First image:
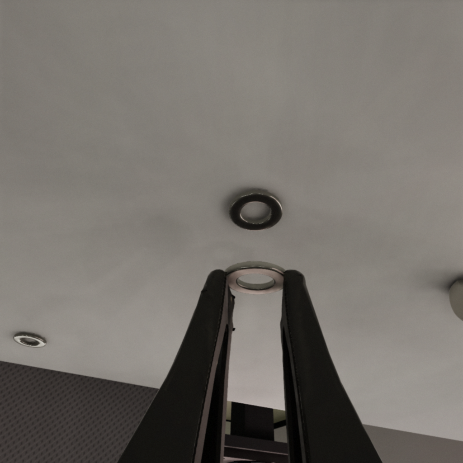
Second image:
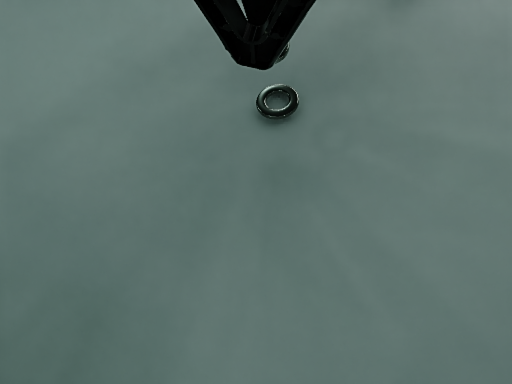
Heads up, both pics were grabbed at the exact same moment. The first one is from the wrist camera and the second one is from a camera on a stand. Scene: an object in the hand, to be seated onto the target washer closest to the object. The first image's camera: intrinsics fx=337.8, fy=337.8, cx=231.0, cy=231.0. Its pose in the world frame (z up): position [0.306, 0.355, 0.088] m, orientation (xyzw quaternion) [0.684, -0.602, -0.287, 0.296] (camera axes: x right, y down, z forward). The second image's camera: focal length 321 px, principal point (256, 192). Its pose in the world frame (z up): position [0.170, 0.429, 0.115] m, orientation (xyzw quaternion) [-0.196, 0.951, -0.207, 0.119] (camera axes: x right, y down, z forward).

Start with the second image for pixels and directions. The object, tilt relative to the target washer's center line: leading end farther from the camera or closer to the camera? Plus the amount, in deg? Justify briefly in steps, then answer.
Leading end at (263, 46)
10 mm back along its center line: (263, 23)
If it were straight, that would be at (259, 22)
The difference has a component of 1.4 px closer to the camera
At about 1.87 px/mm, that's 1.4 / 1.87 = 0.7 mm
Its back end leans asin(0.7 / 10) = 4° that way, so its leading end points farther from the camera
Answer: farther, 4°
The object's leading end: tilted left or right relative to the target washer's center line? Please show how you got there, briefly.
Leading end at (263, 46)
10 mm back along its center line: (263, 23)
If it were straight, that would be at (259, 22)
The difference has a component of 3.7 px right
At about 2.88 px/mm, that's 3.7 / 2.88 = 1.3 mm
Its back end leans asin(1.3 / 10) = 7° that way, so its leading end points left
Answer: left
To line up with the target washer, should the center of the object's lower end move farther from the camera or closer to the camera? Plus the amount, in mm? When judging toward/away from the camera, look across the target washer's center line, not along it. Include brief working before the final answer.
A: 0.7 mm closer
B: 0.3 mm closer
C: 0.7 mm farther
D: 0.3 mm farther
The second image: leading end at (263, 46), target washer at (277, 99)
The first image: leading end at (255, 276), target washer at (255, 213)
Let g be the gap along the axis, d the offset away from the second image's camera, and s the offset to the right in the second image
s ≈ -2.6 mm
In the second image it looks 19.9 mm out along the axis: 0.68 g + 0.74 d + 0.01 s = 19.9
In the first image it looks 18.7 mm out along the axis: 0.72 g - 0.24 d + 0.66 s = 18.7
Solving: g = 28.6 mm, d = 0.7 mm
Answer: A
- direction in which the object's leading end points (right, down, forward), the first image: [0.05, -0.84, 0.54]
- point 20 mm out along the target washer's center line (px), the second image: (272, 64)
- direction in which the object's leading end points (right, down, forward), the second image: [0.01, 0.39, 0.92]
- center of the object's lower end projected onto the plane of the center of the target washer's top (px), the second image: (271, 99)
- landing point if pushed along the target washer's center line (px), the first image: (254, 208)
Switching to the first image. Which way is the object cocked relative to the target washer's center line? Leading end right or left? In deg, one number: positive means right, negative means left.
2
